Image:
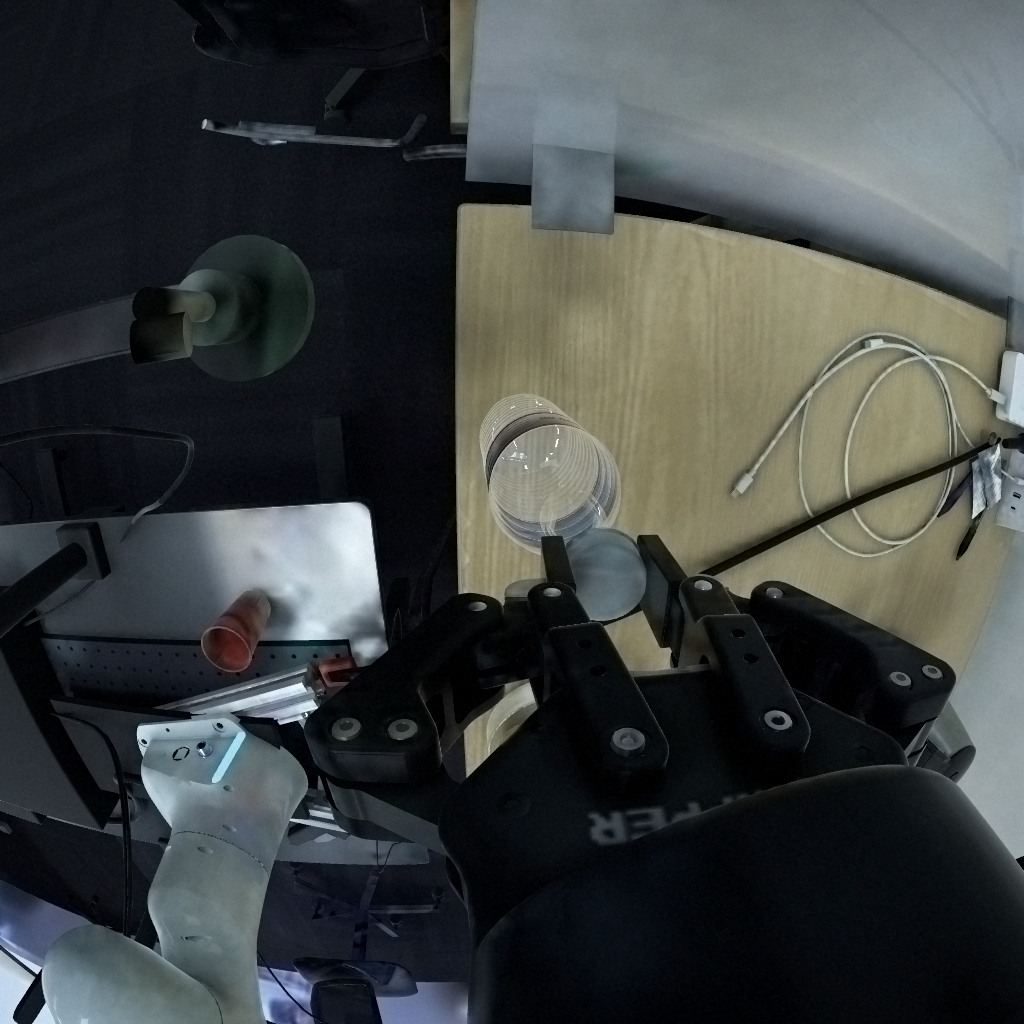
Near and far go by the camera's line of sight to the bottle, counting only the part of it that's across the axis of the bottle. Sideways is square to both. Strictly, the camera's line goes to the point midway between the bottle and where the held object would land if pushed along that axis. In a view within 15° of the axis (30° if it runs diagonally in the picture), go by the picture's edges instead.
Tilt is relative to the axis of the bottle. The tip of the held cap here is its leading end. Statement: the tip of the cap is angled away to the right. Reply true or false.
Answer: true
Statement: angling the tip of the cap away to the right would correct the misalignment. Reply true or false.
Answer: false
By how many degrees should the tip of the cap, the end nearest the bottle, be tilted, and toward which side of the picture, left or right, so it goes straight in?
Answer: 4° to the left
